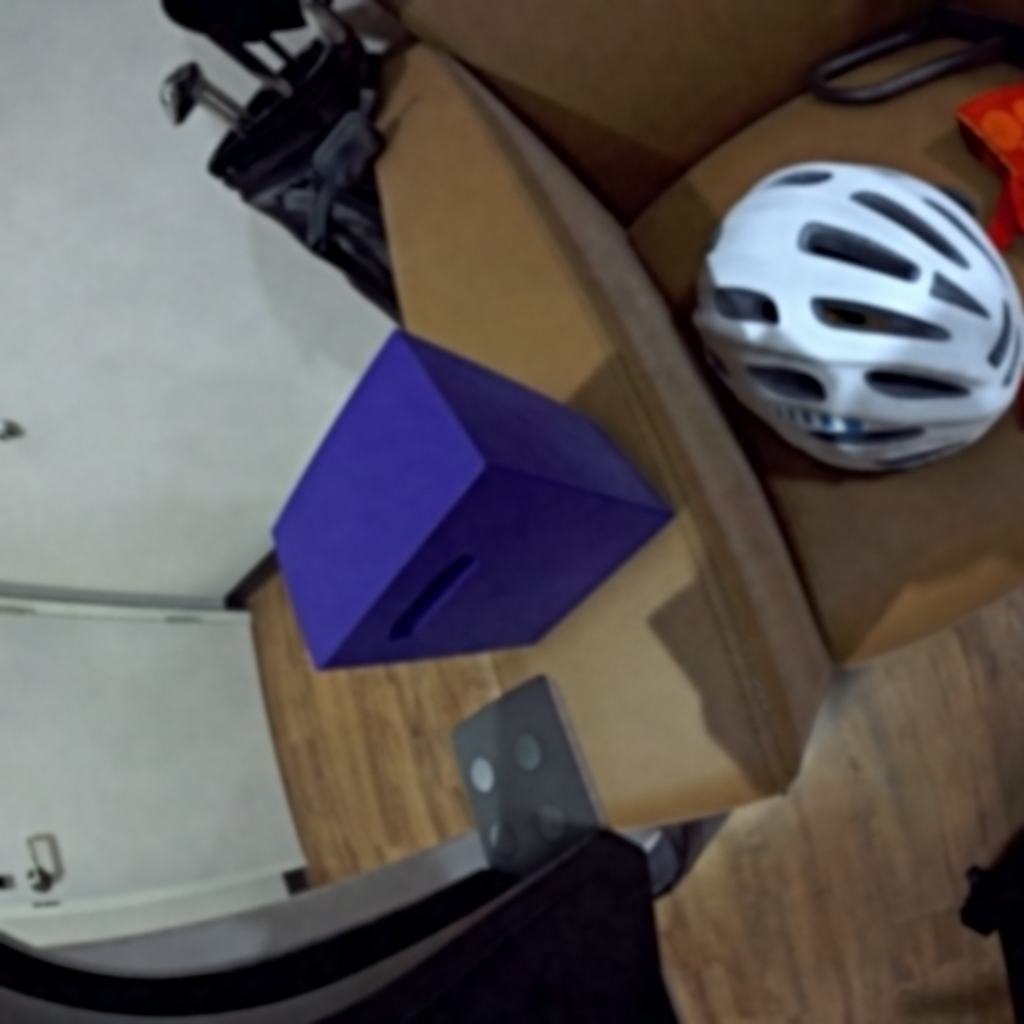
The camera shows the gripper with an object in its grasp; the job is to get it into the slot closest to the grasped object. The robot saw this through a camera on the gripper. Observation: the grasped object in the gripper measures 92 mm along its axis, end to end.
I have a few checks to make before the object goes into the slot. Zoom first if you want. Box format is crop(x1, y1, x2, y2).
crop(220, 480, 700, 960)
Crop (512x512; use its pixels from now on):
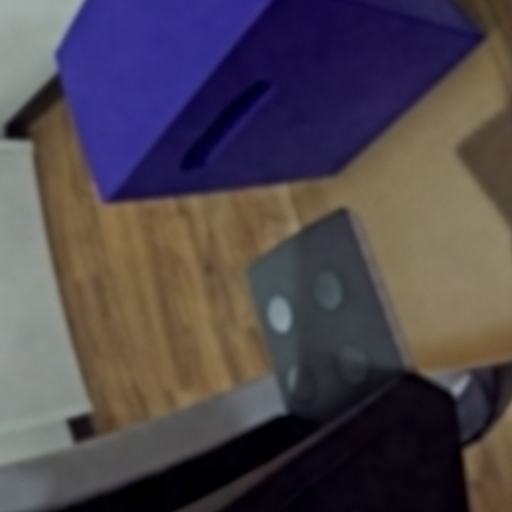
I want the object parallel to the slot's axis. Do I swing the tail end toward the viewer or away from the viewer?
Away
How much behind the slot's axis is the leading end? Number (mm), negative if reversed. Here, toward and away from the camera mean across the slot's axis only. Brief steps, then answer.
Leading end at [296, 240], slot at [223, 129]
Gap along the axis ≈ 28.6 mm
Pushed straight in, it lands at [236, 129]
Its miss has a component of 6.1 px away from the viewer
Scale that way ≈ 1.89 px/mm
Offset = 6.1 / 1.89 = 3.2 mm
Answer: 3.2
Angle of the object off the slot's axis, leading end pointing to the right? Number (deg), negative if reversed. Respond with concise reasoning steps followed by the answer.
Leading end at [296, 240]
30 mm back along its center line: [341, 377]
If it were straight, that would be at [369, 365]
The difference has a component of 30.0 px to the left
At about 5.18 px/mm, that's 30.0 / 5.18 = 5.8 mm
Its tail end leans asin(5.8 / 30) = 11° that way, so its leading end points to the right
Answer: 11
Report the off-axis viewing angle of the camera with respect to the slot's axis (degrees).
65 degrees
